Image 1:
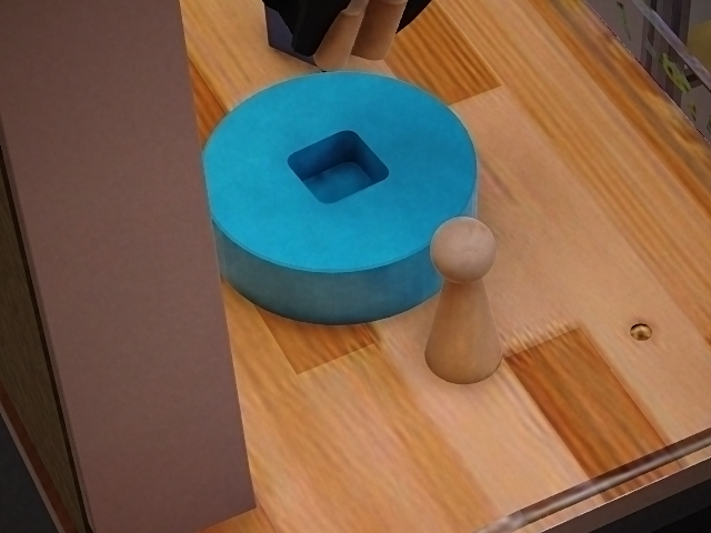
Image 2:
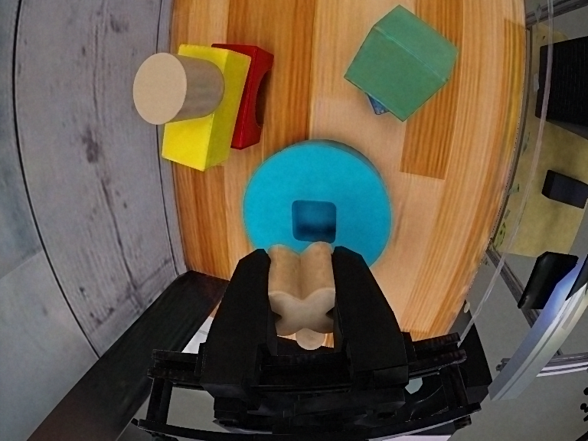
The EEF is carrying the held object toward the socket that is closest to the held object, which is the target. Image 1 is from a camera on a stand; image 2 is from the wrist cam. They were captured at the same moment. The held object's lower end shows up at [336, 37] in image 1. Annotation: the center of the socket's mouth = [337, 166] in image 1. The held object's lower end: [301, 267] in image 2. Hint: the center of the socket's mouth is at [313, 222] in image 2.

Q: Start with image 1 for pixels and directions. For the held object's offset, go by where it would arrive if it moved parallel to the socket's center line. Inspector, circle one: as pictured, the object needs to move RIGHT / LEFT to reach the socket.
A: Left

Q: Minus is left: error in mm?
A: 2 mm

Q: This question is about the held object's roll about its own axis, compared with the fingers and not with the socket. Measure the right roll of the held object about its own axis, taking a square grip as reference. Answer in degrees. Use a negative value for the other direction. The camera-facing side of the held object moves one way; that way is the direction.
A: 1

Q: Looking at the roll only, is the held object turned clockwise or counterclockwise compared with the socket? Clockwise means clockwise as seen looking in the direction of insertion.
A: Counterclockwise

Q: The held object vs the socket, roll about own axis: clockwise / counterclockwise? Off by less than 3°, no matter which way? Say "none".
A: none

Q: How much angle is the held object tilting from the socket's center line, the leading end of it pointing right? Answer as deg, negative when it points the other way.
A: -17

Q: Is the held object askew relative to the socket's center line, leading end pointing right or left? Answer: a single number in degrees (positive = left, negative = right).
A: 17

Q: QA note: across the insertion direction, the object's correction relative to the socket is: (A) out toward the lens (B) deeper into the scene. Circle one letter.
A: A

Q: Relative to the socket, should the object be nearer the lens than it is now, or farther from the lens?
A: Nearer

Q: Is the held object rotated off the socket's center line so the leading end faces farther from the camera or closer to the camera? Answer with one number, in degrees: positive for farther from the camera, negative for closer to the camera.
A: 1

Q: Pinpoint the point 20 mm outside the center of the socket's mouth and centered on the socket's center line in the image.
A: [334, 123]

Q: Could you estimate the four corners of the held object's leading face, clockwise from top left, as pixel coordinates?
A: [280, 18], [347, 0], [392, 56], [324, 76]

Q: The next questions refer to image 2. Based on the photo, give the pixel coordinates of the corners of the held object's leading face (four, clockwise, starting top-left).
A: [265, 245], [332, 239], [332, 286], [274, 290]

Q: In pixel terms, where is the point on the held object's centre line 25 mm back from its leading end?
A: [303, 316]

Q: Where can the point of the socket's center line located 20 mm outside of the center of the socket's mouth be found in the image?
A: [307, 237]

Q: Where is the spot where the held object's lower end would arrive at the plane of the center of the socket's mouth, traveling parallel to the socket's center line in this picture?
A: [320, 217]

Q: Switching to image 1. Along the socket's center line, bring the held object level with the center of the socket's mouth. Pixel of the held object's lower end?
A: [343, 155]
